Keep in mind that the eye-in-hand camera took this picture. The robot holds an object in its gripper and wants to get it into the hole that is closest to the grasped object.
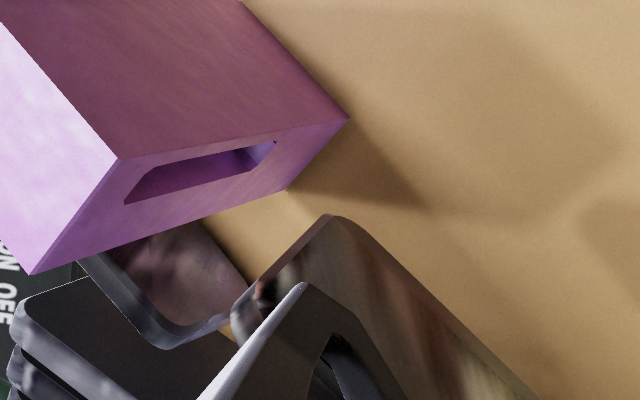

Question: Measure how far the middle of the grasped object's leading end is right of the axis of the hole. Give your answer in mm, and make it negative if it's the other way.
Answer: -1
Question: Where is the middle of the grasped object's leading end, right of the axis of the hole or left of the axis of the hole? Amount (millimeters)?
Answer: left, 1 mm
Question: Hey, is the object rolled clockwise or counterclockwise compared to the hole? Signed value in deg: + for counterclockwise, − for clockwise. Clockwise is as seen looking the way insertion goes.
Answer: -1
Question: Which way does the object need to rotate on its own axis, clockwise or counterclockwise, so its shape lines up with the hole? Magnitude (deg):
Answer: counterclockwise, 1 degree
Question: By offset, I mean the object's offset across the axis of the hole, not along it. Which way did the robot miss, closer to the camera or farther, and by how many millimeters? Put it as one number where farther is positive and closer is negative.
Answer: -26 mm
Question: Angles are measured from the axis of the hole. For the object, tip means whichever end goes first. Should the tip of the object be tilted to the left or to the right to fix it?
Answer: The tip should be tilted to the right.
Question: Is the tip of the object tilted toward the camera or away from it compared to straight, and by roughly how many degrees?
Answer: Toward the camera, 9°
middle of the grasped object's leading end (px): [281, 254]
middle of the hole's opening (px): [209, 169]
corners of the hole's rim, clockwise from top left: [150, 166], [280, 139], [253, 170], [118, 206]
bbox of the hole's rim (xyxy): [118, 139, 280, 206]
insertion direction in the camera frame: [-0.66, -0.73, 0.17]
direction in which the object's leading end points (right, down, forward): [-0.72, -0.70, 0.01]
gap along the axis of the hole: 33 mm
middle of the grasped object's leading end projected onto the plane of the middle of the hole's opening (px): [185, 144]
